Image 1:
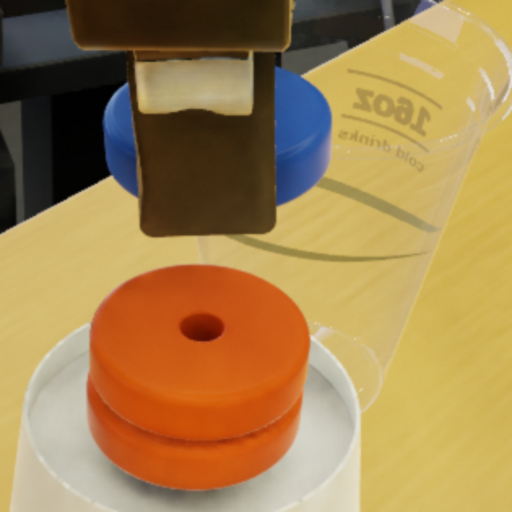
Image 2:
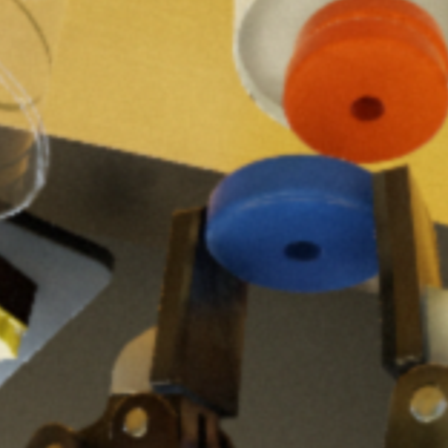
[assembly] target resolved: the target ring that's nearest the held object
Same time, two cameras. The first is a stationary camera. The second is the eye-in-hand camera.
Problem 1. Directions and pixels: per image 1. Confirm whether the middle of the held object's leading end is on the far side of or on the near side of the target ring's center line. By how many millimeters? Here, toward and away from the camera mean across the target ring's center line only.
13.7 mm to the far side
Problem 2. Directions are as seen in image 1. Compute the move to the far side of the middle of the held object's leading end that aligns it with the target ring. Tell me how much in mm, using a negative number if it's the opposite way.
-13.7
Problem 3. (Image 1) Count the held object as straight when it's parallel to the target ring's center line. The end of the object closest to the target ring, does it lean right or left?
It leans right.
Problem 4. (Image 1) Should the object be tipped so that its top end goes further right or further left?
right
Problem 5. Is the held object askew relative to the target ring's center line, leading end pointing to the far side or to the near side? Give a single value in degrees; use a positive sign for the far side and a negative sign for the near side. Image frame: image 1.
-1
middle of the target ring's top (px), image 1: (202, 325)
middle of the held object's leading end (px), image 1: (219, 159)
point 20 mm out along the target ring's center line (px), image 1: (208, 230)
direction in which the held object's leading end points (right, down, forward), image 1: [-0.05, 0.82, 0.58]
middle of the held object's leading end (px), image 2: (303, 208)
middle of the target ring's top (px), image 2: (367, 110)
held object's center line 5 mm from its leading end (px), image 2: (303, 230)
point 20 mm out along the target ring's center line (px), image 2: (371, 177)
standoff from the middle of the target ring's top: 25.1 mm
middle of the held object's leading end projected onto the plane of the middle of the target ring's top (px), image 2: (307, 121)
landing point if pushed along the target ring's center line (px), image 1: (211, 277)
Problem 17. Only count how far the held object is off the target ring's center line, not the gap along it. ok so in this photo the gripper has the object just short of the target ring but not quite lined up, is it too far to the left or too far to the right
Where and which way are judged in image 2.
too far to the left
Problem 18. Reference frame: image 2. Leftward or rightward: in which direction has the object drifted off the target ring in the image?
Leftward
